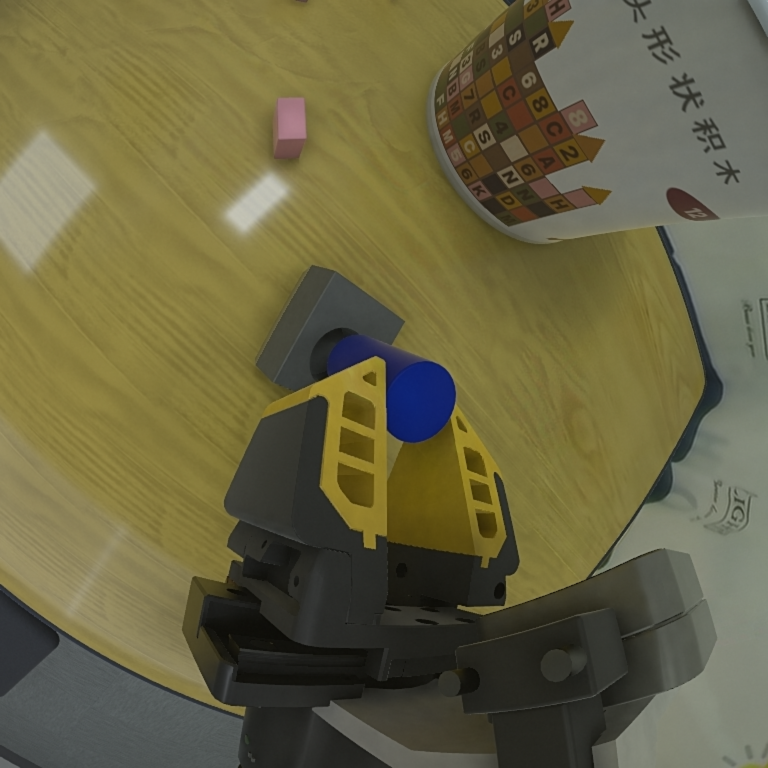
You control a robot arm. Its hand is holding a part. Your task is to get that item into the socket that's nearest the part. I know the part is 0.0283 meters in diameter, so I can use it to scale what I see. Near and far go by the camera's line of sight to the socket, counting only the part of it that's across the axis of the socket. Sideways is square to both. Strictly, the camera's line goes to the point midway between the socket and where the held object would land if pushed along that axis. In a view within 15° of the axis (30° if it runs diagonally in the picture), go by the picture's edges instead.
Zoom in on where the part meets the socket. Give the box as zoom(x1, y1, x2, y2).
zoom(220, 280, 480, 540)
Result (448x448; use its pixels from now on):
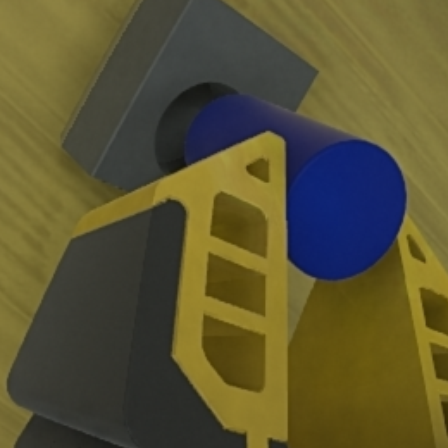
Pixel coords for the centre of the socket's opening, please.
[204, 136]
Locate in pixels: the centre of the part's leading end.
[234, 146]
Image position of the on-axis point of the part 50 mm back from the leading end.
[327, 201]
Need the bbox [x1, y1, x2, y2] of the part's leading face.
[183, 93, 282, 197]
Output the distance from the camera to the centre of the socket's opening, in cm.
18.7 cm
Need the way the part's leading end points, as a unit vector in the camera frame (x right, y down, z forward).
[-0.44, -0.26, 0.86]
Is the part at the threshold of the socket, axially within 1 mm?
no
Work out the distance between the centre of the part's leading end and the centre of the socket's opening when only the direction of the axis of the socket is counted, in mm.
14 mm
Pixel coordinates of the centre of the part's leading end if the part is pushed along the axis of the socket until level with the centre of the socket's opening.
[208, 130]
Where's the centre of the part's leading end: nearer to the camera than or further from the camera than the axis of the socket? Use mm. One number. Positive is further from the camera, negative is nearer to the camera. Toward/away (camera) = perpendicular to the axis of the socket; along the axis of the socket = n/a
0
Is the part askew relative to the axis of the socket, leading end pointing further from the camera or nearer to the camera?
further
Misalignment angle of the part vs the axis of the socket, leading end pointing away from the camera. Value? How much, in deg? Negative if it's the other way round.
13.5
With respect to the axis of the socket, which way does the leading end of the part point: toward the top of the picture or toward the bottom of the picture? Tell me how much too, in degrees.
down, 0.3°
